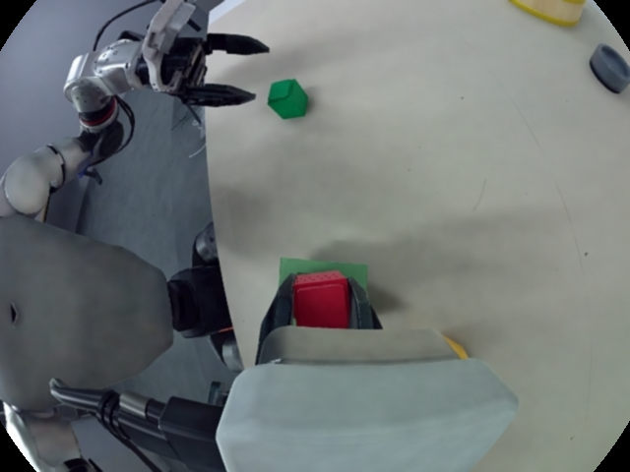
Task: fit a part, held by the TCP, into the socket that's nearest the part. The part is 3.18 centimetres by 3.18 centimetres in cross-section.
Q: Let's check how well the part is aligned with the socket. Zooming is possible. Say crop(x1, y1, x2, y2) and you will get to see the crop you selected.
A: crop(260, 240, 360, 340)
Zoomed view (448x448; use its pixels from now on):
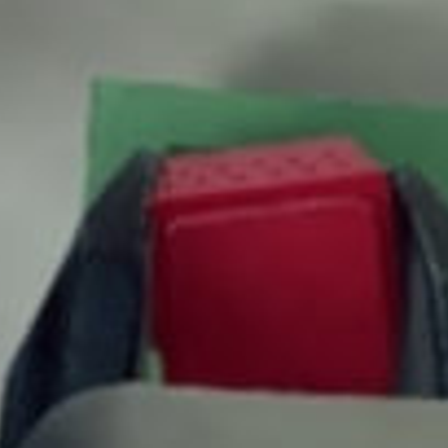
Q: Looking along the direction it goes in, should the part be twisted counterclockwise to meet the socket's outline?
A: No.
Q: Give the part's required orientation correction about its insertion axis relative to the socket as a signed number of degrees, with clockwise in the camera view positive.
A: 12°
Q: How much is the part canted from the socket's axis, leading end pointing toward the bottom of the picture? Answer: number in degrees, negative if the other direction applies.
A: -12
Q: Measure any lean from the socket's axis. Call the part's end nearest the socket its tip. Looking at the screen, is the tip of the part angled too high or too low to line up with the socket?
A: Too high
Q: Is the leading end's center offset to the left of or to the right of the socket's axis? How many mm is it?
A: 0.6 mm left
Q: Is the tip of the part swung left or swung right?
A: It's swung right.
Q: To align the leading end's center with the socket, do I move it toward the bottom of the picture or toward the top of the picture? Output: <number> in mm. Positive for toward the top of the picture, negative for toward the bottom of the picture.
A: -2.0
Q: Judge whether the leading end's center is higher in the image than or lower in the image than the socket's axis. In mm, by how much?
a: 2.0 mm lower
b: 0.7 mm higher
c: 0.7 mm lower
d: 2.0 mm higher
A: d
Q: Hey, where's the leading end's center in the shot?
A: (262, 244)
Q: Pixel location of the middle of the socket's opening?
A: (262, 256)
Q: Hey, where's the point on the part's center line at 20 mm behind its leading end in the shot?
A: (269, 273)
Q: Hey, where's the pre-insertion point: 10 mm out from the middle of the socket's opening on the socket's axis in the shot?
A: (269, 256)
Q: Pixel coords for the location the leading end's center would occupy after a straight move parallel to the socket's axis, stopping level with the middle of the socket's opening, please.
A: (259, 244)
